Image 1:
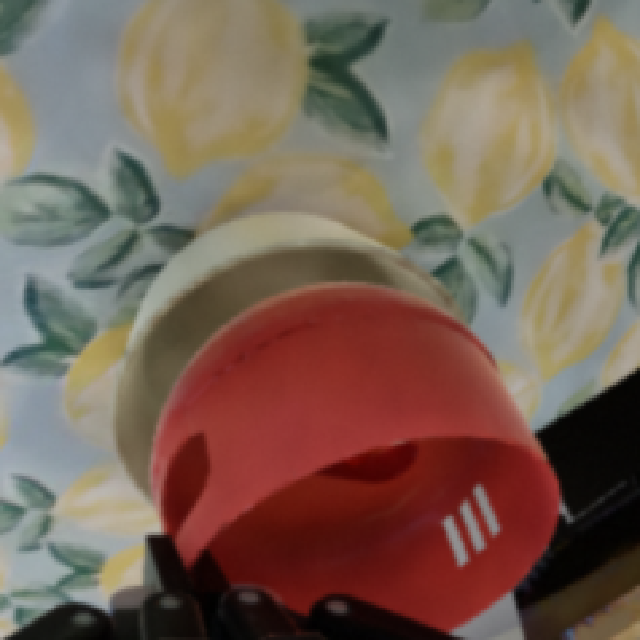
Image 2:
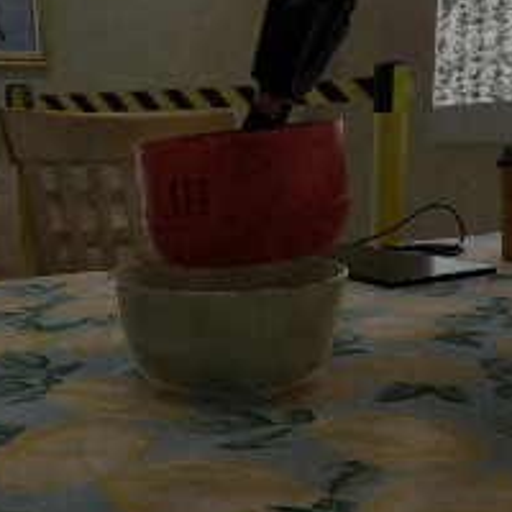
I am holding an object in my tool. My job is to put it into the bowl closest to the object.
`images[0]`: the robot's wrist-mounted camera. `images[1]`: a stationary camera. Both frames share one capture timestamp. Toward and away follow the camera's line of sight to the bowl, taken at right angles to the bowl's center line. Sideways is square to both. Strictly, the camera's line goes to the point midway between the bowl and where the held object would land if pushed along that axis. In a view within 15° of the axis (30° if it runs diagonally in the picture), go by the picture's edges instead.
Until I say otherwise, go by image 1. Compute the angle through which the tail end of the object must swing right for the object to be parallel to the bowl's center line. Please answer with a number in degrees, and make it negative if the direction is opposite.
0

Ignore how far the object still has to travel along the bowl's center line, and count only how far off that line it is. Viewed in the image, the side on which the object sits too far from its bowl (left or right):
Right

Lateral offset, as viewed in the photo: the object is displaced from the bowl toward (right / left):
Right

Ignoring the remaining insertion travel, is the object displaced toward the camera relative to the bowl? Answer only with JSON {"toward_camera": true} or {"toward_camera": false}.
{"toward_camera": true}

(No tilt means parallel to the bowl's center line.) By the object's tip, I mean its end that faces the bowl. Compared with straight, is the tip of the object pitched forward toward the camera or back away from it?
The tip is pitched forward toward the camera.

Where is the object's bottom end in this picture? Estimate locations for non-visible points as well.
[316, 413]

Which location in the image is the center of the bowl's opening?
[303, 421]

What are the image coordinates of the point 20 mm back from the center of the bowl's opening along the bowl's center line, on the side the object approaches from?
[316, 457]

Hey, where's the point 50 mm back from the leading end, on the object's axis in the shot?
[359, 530]

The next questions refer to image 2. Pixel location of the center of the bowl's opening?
[227, 270]

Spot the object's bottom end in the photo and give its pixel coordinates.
[248, 250]

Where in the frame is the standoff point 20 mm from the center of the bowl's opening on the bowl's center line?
[226, 237]

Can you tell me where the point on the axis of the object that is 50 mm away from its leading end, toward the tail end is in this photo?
[240, 165]

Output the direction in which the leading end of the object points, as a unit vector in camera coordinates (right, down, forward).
[0.11, 0.96, 0.27]

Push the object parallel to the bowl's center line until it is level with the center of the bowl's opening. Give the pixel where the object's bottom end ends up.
[249, 270]

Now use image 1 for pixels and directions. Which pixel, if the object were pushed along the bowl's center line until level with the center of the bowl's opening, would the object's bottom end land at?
[308, 392]

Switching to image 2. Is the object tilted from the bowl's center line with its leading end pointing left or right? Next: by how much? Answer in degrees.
Right, 5°

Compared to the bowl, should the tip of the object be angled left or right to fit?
Left.
